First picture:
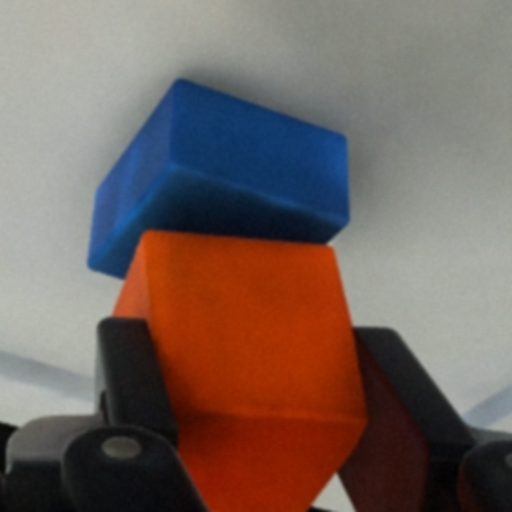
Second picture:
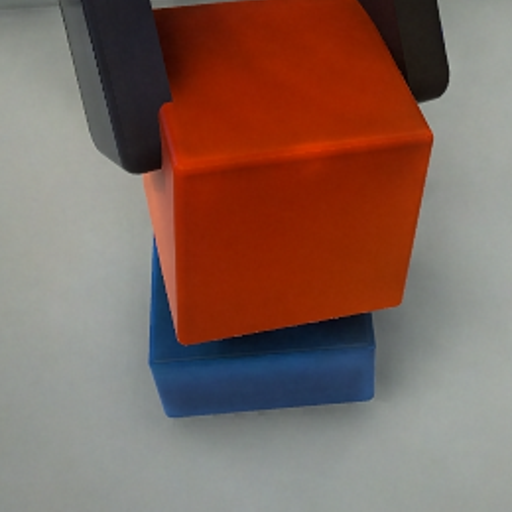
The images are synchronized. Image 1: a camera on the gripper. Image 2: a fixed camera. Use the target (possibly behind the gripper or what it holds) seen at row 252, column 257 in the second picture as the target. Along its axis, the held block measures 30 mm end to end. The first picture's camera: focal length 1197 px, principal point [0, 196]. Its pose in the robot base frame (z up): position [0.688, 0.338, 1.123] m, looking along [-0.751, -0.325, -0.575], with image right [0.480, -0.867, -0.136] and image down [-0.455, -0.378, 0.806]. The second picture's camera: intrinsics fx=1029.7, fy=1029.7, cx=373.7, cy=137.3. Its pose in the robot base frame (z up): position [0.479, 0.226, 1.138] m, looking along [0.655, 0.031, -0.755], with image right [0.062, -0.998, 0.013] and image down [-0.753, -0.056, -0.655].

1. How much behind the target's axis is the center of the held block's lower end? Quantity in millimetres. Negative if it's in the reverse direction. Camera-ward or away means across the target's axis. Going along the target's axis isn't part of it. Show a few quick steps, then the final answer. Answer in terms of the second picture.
The second picture: leading end at [267, 243], target at [257, 252]
The first picture: leading end at [211, 293], target at [212, 249]
Let g be the gap along the axis, d the offset away from the second picture's camera, and s the offset to the right in the second picture
s ≈ 1.4 mm
In the second picture it looks 1.0 mm out along the axis: 0.57 g + 0.82 d - 0.01 s = 1.0
In the first picture it looks 6.8 mm out along the axis: 0.83 g - 0.51 d + 0.21 s = 6.8
Solving: g = 6.0 mm, d = -3.0 mm
So: -3.0
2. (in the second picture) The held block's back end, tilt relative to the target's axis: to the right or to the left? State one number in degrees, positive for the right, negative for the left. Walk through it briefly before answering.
Leading end at [267, 243]
30 mm back along its center line: [277, 66]
If it were straight, that would be at [250, 89]
The difference has a component of 30.8 px to the right
At about 8.8 px/mm, that's 30.8 / 8.8 = 3.5 mm
Its back end leans asin(3.5 / 30) = 7° that way, so its leading end points to the left
So: 7
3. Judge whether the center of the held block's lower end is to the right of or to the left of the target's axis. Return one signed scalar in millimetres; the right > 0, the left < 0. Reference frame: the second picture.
1.4
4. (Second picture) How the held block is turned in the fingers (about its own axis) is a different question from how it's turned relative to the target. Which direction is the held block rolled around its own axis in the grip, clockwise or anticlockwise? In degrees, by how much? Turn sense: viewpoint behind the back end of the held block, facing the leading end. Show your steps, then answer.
Across its leading end, its midline runs from [158, 260] to [369, 227]
Square in the fingers, that would run from [162, 271] to [364, 218]
So it's rolled about 8° clockwise
So: Clockwise, 8°
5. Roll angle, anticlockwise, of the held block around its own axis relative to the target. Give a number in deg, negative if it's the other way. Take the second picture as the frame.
11
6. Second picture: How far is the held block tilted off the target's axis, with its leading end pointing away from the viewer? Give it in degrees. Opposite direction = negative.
-7
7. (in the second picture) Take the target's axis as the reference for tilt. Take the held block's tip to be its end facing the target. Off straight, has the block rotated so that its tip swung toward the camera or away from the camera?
Toward the camera
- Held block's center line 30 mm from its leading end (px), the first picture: [238, 469]
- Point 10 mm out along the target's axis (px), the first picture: [209, 304]
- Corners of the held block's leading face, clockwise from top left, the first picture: [142, 225], [335, 242], [271, 352], [100, 339]
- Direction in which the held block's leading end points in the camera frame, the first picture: [-0.01, -0.76, 0.65]
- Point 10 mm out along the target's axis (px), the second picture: [252, 210]
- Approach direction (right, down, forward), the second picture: [-0.01, 0.66, 0.76]
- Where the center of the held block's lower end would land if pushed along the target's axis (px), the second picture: [270, 268]
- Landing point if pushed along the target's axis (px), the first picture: [213, 261]
